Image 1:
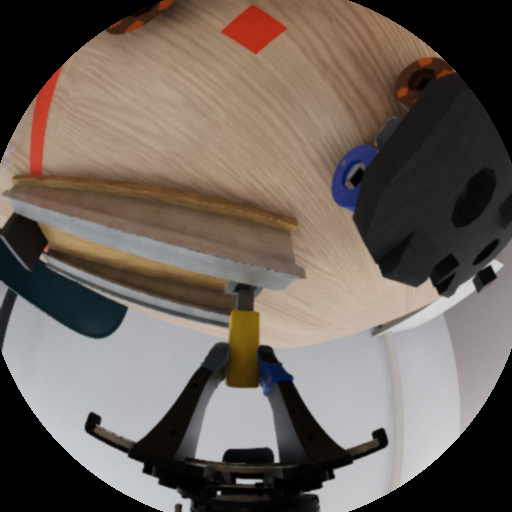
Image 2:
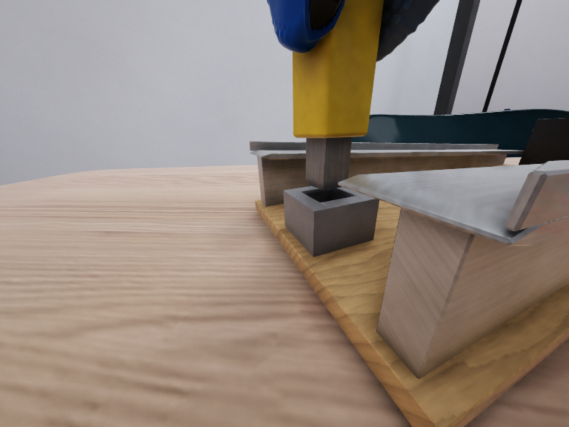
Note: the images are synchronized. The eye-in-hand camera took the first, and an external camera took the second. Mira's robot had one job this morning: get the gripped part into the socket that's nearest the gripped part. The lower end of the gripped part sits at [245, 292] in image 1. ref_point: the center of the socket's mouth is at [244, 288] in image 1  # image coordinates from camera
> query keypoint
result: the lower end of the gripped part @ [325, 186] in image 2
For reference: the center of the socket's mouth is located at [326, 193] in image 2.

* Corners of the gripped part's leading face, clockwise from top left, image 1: [239, 288], [253, 290], [250, 296], [237, 294]
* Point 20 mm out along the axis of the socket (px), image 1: [244, 312]
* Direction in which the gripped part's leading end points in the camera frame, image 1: [0.02, -0.79, 0.61]
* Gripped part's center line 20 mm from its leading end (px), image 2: [328, 132]
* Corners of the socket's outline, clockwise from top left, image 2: [302, 191], [332, 186], [354, 195], [320, 201]
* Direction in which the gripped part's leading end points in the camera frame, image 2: [0.03, 0.93, 0.38]
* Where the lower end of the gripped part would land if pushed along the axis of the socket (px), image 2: [325, 193]
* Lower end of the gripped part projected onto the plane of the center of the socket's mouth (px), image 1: [245, 289]
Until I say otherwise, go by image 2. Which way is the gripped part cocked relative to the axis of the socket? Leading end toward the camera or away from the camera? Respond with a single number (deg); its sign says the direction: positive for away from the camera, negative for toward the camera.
-1
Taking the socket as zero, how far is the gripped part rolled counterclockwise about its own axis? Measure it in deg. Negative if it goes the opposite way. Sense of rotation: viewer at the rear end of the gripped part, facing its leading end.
+7
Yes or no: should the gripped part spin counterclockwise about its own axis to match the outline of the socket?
No
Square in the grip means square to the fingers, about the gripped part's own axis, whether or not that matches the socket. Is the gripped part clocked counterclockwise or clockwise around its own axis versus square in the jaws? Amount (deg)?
5 degrees clockwise
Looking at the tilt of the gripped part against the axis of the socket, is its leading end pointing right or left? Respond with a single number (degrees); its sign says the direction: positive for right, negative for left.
-1
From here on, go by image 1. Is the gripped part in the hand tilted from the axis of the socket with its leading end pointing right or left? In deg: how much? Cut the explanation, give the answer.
1 degree right
